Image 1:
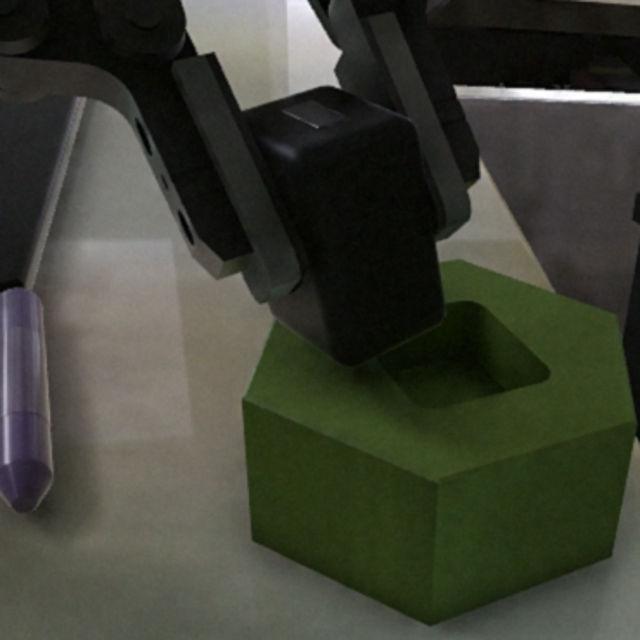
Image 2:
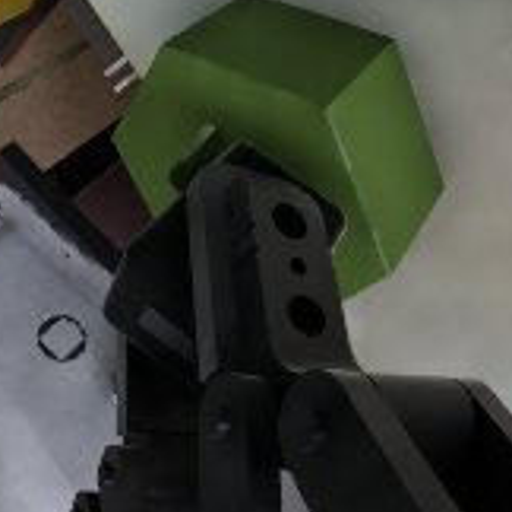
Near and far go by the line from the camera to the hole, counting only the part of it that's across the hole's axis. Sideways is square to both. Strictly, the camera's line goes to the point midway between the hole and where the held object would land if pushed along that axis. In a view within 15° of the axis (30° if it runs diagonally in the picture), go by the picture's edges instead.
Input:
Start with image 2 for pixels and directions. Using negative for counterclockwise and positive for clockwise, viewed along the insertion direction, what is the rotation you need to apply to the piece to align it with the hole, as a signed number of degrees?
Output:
+10°
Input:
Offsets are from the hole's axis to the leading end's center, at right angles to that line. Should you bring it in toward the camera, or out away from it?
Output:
Out away from it
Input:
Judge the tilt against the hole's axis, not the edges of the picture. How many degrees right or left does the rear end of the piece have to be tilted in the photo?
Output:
3° left.
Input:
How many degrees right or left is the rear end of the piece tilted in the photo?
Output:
3° right.
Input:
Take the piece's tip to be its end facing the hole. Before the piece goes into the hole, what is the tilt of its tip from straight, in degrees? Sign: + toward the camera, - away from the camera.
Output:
-10°
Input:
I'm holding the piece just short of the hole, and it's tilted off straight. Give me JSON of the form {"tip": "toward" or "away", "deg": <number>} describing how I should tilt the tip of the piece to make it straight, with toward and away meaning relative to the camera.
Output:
{"tip": "toward", "deg": 10}
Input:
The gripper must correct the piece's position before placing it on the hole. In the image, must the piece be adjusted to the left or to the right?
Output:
To the left
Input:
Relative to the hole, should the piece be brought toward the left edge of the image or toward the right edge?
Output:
It should be brought toward the left edge.
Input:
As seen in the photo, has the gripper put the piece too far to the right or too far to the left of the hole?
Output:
It has put it too far to the right.
